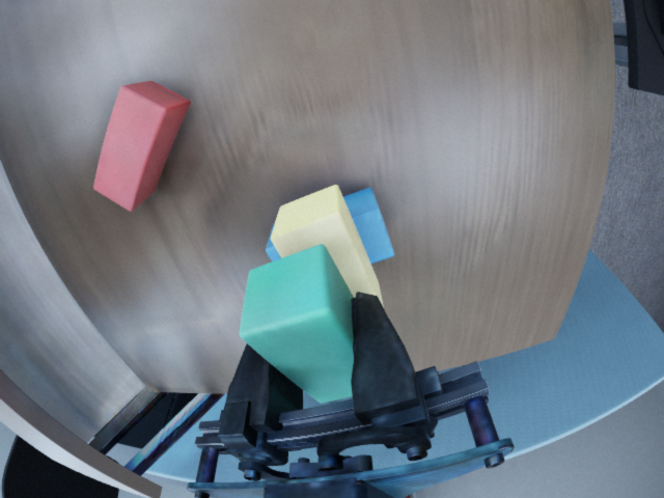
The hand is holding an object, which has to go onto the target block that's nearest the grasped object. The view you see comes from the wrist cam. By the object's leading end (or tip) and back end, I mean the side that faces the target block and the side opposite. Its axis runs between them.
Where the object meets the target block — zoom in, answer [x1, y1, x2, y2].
[200, 120, 490, 410]
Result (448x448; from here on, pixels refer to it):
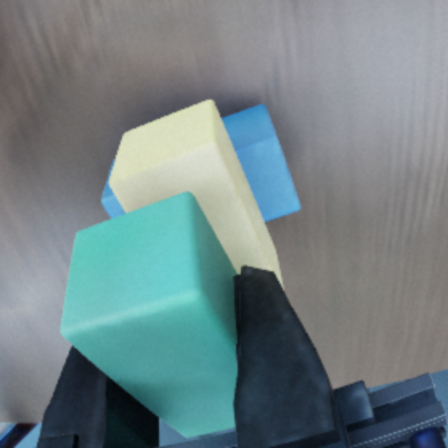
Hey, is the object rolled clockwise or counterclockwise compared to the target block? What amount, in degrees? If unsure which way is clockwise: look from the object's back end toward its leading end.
0.2° counterclockwise
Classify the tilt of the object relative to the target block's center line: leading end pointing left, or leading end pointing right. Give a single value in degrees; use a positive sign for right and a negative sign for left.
-3.6
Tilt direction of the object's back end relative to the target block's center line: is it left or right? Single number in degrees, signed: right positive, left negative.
3.6
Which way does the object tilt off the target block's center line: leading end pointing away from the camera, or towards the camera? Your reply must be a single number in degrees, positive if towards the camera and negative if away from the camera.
6.2
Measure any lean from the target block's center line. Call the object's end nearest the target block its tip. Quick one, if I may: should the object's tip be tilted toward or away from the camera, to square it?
Away
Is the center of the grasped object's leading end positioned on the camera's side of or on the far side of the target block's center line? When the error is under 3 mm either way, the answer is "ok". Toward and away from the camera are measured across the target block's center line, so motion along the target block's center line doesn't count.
far side
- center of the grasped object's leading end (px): (184, 287)
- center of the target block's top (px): (207, 255)
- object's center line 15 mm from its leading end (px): (187, 334)
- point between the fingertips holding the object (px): (190, 329)
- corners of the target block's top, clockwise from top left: (104, 182), (216, 140), (289, 311), (200, 336)
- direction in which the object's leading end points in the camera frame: [-0.08, -0.64, 0.77]
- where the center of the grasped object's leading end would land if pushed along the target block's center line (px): (184, 268)
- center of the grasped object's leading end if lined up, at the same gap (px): (208, 274)
